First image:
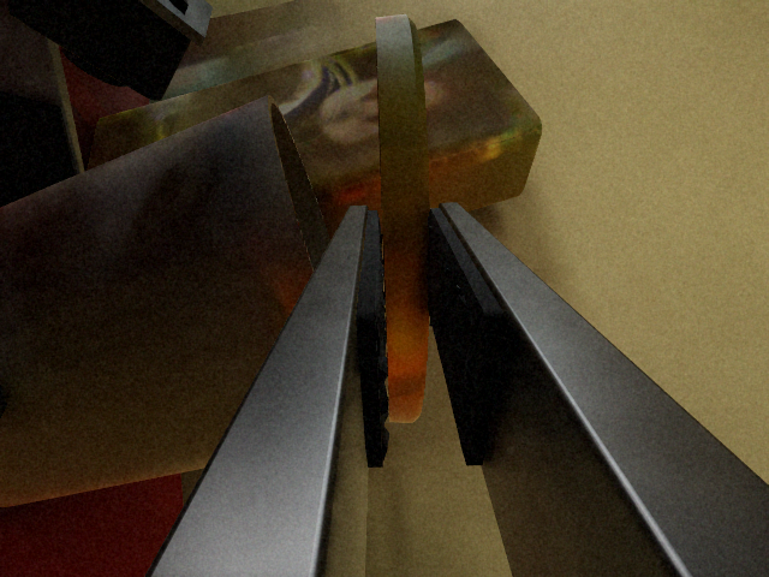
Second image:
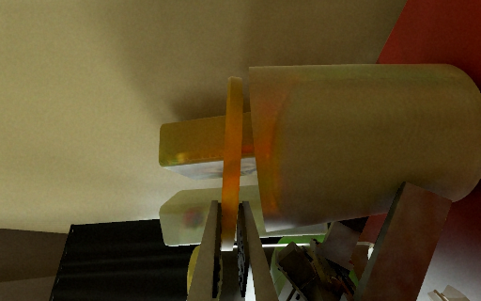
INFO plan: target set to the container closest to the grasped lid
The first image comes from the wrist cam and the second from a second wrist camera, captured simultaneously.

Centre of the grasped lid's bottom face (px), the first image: (383, 249)
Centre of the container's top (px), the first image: (336, 281)
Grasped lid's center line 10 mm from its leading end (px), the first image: (409, 248)
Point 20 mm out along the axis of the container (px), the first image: (384, 266)
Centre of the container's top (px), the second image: (259, 151)
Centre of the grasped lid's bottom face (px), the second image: (235, 164)
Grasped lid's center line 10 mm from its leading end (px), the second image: (223, 164)
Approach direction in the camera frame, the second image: [0.99, -0.11, -0.13]
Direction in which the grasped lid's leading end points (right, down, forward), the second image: [1.00, 0.05, 0.07]
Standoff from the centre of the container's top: 21.2 mm
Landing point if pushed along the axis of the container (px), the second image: (260, 162)
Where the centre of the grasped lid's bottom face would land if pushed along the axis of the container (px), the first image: (329, 265)

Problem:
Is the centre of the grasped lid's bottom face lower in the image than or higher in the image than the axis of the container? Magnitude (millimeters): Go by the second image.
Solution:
Lower, 9.2 mm

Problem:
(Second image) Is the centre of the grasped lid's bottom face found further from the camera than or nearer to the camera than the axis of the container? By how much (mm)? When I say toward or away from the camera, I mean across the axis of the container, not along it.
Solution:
Nearer, 0.4 mm

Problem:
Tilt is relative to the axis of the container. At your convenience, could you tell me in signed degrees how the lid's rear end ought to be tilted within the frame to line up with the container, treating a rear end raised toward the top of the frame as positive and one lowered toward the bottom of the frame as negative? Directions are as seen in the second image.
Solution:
-8.9°

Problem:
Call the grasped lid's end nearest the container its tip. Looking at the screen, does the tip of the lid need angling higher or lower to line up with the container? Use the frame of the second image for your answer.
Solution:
Higher

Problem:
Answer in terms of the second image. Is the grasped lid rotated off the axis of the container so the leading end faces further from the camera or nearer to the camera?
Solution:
Further
